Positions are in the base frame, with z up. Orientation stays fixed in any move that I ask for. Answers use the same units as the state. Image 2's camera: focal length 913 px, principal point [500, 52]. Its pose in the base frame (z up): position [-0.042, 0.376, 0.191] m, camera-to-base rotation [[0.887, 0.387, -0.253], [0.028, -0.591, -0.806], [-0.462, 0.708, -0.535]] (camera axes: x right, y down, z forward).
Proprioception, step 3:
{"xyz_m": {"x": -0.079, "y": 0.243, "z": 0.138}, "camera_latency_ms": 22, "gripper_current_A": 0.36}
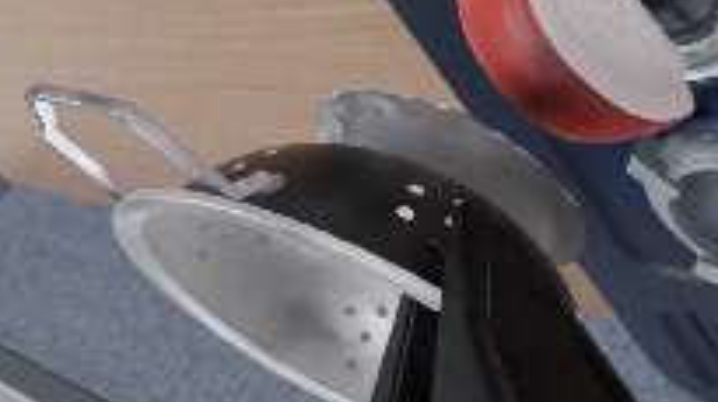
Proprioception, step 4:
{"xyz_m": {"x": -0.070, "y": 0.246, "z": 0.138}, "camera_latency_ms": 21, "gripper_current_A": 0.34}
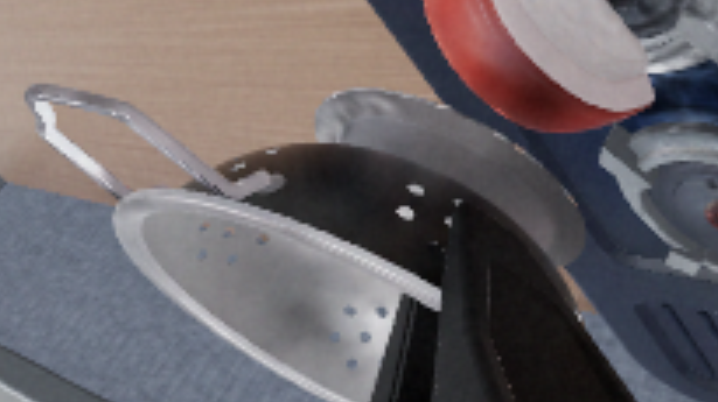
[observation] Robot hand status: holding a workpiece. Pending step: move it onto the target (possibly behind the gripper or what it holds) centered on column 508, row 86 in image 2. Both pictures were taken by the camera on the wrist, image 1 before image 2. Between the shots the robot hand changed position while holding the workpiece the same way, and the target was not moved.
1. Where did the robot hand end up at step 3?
{"x": -0.079, "y": 0.243, "z": 0.138}
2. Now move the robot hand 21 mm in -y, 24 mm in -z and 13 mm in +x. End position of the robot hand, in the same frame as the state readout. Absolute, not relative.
{"x": -0.057, "y": 0.225, "z": 0.114}
